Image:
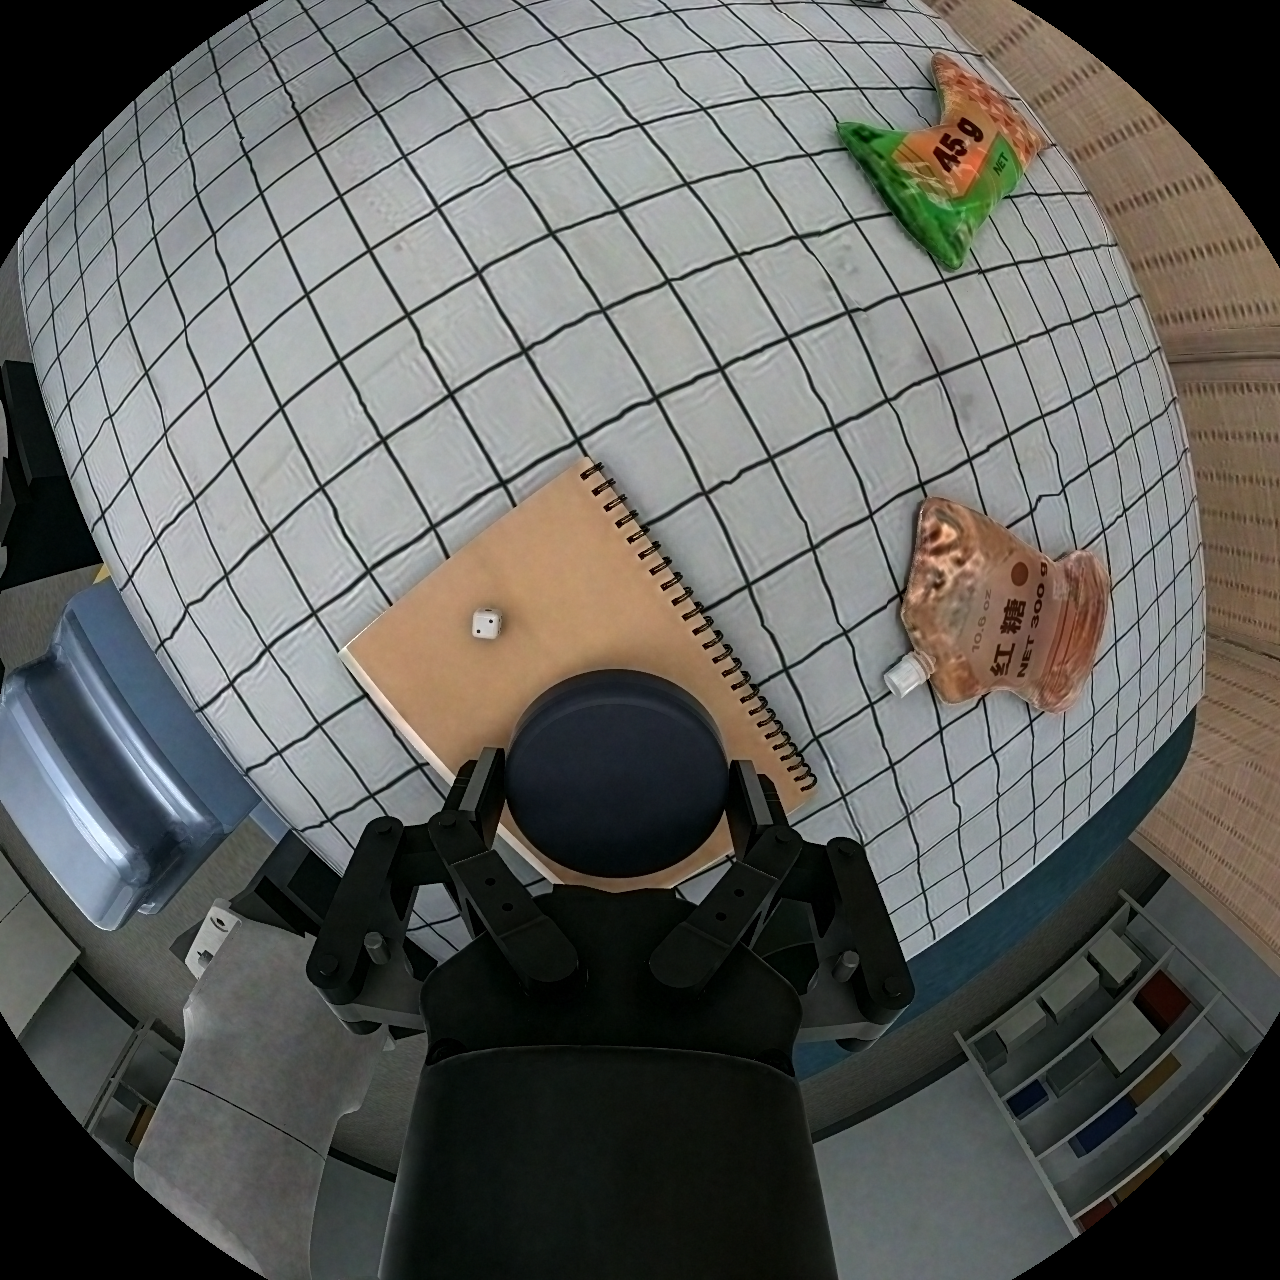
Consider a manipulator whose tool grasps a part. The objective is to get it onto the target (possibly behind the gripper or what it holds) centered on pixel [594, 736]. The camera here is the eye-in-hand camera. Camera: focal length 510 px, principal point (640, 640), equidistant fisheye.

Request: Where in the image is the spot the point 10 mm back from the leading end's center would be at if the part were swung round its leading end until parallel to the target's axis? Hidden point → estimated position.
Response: (618, 787)
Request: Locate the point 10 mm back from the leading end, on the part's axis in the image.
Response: (616, 787)
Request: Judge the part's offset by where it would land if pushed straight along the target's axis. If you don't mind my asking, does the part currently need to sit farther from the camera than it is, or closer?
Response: farther
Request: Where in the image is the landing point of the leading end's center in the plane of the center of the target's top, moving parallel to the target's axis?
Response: (610, 714)
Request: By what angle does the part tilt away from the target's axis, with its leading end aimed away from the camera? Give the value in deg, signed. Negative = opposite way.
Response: 0
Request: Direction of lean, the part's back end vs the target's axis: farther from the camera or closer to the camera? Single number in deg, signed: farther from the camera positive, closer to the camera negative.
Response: 0
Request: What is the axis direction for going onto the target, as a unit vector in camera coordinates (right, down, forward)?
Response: [-0.10, -0.27, 0.96]
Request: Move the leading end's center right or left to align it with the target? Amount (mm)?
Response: 8.2 mm left
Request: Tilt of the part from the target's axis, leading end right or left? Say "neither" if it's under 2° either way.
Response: right
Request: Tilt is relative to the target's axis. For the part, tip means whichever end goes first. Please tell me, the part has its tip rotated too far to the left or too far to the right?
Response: Too far to the right.
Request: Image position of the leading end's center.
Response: (616, 773)
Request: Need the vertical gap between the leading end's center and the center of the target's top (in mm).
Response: 52.8
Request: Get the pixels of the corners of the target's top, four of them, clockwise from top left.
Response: (335, 655), (592, 445), (825, 792), (601, 927)
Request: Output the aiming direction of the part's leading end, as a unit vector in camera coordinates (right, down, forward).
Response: [-0.03, -0.27, 0.96]
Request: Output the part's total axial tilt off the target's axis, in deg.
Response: 4
